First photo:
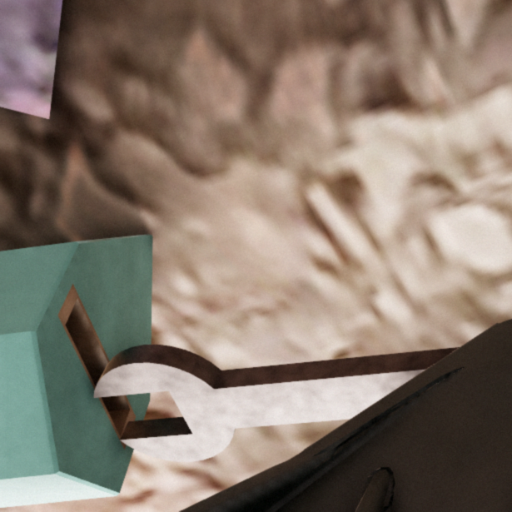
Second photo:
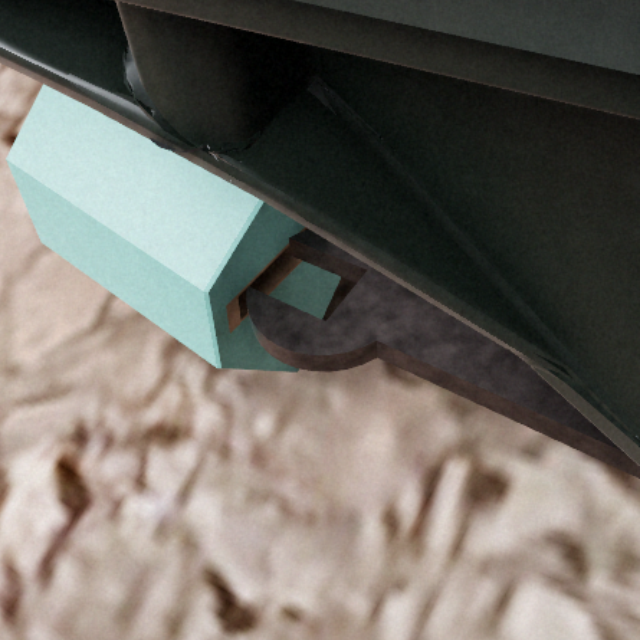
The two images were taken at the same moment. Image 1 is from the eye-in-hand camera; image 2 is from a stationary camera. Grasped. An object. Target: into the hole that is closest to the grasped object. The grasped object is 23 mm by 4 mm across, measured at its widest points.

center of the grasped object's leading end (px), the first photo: [111, 410]
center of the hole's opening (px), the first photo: [99, 369]
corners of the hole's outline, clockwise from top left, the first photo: [77, 298], [130, 409], [120, 436], [65, 325]
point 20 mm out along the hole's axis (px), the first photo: [218, 355]
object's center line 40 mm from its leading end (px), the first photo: [341, 389]
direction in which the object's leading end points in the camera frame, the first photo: [-0.96, 0.13, 0.24]
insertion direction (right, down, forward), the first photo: [-0.99, 0.13, 0.10]
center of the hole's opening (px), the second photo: [294, 253]
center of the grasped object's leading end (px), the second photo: [270, 270]
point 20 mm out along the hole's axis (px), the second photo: [405, 319]
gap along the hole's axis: 0.7 mm
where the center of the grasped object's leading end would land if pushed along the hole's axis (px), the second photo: [266, 268]
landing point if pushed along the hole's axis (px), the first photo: [107, 410]
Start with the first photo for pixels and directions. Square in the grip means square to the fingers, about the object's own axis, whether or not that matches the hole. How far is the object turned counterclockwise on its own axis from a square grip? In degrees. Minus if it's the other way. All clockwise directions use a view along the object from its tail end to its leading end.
-1.3
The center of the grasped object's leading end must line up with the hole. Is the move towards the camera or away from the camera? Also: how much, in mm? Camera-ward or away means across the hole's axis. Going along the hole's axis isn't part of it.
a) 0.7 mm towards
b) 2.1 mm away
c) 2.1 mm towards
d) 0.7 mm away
c
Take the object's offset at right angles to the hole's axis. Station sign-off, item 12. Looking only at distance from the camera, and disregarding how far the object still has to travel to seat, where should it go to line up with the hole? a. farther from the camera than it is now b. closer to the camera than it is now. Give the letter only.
b
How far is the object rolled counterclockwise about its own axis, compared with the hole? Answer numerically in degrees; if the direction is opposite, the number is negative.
0.0
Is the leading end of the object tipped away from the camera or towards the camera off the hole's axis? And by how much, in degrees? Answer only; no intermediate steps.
away, 8.1°
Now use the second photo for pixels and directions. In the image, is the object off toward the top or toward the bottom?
Bottom
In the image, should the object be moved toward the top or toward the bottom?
Top
